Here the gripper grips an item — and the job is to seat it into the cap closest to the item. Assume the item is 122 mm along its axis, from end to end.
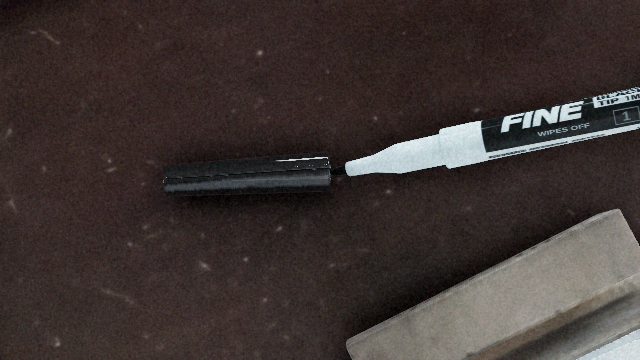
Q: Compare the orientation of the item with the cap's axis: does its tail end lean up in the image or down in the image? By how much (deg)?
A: up, 8°
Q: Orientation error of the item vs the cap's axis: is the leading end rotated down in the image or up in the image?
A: down
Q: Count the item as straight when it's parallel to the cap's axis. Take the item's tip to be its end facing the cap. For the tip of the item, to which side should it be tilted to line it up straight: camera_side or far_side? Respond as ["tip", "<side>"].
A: ["tip", "camera_side"]
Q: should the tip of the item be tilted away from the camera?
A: no
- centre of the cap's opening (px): (329, 171)
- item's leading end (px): (330, 173)
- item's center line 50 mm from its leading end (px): (505, 135)
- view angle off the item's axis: 72°
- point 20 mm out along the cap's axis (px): (400, 167)
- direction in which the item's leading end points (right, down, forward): [-0.92, 0.19, 0.33]
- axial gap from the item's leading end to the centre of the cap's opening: 0.1 mm
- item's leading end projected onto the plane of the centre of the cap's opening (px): (329, 173)
